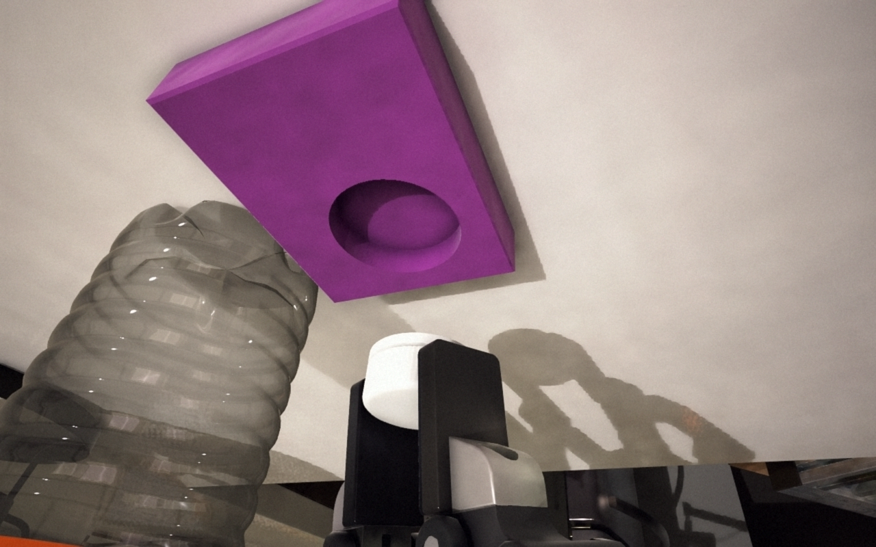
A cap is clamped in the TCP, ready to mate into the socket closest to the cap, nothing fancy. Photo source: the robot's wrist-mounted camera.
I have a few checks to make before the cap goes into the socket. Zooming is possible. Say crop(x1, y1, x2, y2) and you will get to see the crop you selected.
crop(240, 80, 620, 460)
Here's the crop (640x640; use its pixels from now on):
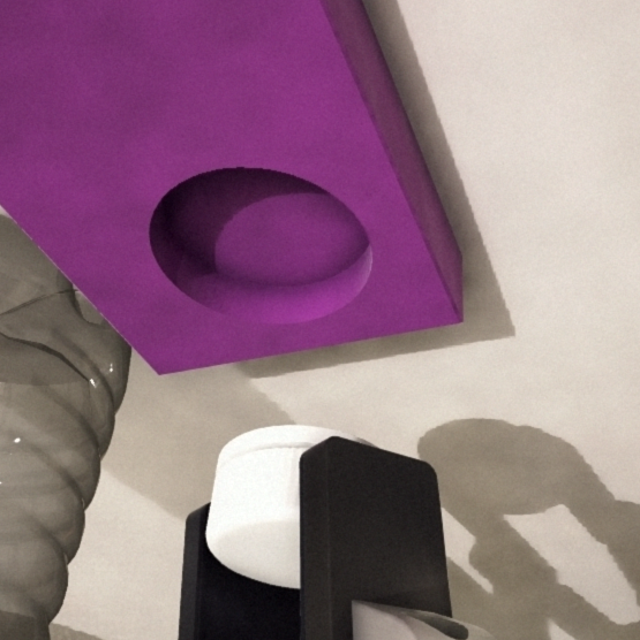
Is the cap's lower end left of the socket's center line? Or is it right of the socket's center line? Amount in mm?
Right, 13.3 mm
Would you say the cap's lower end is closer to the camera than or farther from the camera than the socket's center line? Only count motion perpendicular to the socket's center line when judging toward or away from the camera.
Farther
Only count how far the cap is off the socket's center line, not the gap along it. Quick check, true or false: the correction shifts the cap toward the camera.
True
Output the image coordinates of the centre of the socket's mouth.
(260, 253)
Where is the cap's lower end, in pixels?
(308, 472)
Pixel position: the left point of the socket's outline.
(149, 236)
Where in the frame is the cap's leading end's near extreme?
(319, 426)
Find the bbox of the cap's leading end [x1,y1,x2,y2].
[219, 424, 399, 512]
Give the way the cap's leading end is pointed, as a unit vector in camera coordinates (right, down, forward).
[0.08, -0.78, 0.62]
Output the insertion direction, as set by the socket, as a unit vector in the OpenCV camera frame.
[0.09, -0.78, 0.62]
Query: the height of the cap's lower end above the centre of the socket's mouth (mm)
25.2 mm
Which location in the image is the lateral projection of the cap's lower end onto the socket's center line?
(235, 380)
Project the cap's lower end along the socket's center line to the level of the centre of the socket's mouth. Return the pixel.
(323, 352)
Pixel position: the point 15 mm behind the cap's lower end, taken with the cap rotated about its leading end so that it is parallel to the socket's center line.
(298, 558)
